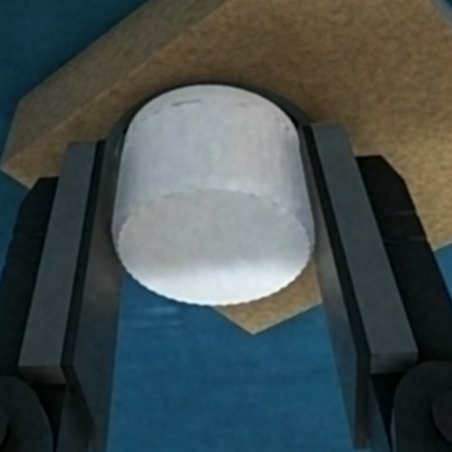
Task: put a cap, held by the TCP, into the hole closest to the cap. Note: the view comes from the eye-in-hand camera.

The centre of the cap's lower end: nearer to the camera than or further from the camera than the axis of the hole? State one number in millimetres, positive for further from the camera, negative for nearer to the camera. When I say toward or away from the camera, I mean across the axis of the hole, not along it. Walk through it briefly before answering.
Leading end at x=210, y=149, hole at x=212, y=164
Gap along the axis ≈ 0.8 mm
Pushed straight in, it lands at x=209, y=145
Its miss has a component of 18.7 px nearer to the camera
Scale that way ≈ 3.7 px/mm
Offset = 18.7 / 3.7 = 5.1 mm
So: -5.1
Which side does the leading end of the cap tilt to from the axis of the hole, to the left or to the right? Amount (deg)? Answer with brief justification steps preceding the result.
Leading end at x=210, y=149
20 mm back along its center line: x=214, y=249
If it were straight, that would be at x=215, y=249
The difference has a component of 1.7 px to the left
At about 6.38 px/mm, that's 1.7 / 6.38 = 0.3 mm
Its tail end leans asin(0.3 / 20) = 1° that way, so its leading end points to the right
So: 1° right
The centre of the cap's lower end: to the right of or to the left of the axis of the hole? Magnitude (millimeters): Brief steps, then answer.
Leading end at x=210, y=149, hole at x=212, y=164
Gap along the axis ≈ 0.8 mm
Pushed straight in, it lands at x=209, y=145
Its miss has a component of 1.9 px to the left
Scale that way ≈ 5.34 px/mm
Offset = 1.9 / 5.34 = 0.4 mm
So: 0.4 mm left
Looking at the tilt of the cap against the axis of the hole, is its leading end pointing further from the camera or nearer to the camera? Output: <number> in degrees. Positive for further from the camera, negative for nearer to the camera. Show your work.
If it were straight, the cap would be seen about 48° from end-on
It's seen about 49° from end-on
Its tail end leans 49 - 48 = 1° further from the camera, so its leading end points nearer to the camera
So: -1
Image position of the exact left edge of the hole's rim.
x=114, y=167
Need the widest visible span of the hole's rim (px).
199
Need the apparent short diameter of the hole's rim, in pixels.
136
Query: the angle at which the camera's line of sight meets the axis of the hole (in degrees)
50
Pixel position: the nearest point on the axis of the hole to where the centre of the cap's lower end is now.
x=213, y=167
